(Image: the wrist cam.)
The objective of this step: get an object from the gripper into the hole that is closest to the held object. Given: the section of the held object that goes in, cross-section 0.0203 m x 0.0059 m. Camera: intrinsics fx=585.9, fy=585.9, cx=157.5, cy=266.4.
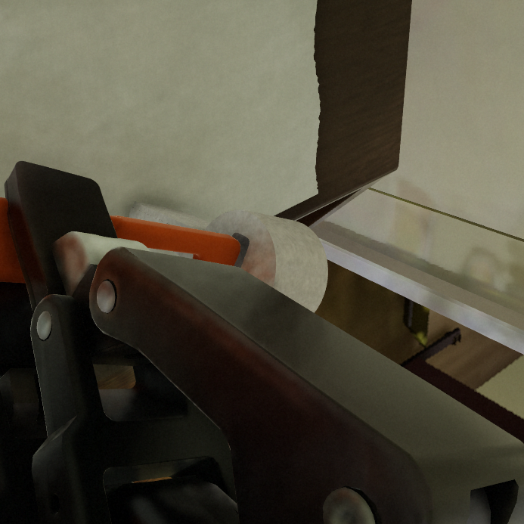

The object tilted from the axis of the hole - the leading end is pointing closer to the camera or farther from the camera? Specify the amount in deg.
farther, 2.9°

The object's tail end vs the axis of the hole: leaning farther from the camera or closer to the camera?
closer

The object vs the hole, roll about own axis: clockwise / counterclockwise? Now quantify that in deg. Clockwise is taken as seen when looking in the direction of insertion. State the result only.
clockwise, 5.3°

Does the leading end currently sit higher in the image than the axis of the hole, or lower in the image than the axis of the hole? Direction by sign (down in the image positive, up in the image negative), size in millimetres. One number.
0

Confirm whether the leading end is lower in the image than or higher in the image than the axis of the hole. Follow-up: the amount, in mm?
0 mm
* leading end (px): (227, 267)
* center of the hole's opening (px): (230, 268)
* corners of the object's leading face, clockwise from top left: (233, 237), (245, 245), (222, 297), (210, 288)
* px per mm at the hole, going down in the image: 3.2
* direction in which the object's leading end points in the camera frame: [0.75, 0.07, 0.65]
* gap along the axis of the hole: 1 mm
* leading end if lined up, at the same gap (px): (227, 268)
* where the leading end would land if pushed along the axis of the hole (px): (230, 267)
